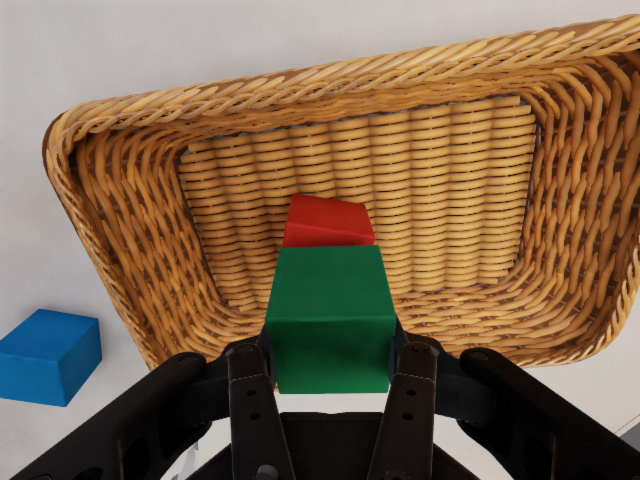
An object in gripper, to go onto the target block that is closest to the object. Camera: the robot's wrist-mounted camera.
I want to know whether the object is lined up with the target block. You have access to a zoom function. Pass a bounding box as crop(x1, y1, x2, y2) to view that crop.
crop(250, 170, 470, 390)
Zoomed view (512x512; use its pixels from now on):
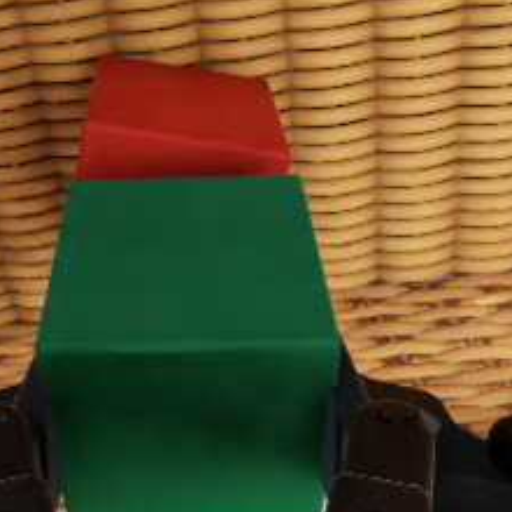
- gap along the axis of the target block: 11.0 mm
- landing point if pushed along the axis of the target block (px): (186, 236)
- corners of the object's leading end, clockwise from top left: (69, 178), (301, 171), (291, 334), (91, 338)
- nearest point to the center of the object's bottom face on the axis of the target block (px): (171, 253)
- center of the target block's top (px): (171, 228)
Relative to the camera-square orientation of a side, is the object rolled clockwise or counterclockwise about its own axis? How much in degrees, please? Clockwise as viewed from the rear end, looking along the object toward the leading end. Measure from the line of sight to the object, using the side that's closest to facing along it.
1° counterclockwise
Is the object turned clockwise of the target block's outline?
No.
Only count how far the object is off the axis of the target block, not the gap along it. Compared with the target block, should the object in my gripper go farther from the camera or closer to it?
It should go closer to the camera.
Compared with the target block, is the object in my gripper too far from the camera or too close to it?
It's too far from the camera.
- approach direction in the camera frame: [0.00, -0.45, 0.89]
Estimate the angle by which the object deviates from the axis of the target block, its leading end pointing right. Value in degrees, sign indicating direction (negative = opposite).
+1
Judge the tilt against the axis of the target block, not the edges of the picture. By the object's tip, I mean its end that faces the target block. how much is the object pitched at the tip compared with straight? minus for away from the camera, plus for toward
+6°
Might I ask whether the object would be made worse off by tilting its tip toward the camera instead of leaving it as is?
Yes
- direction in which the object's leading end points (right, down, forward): [0.02, -0.54, 0.84]
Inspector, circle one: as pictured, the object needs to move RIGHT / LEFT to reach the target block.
Left
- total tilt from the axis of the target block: 6°
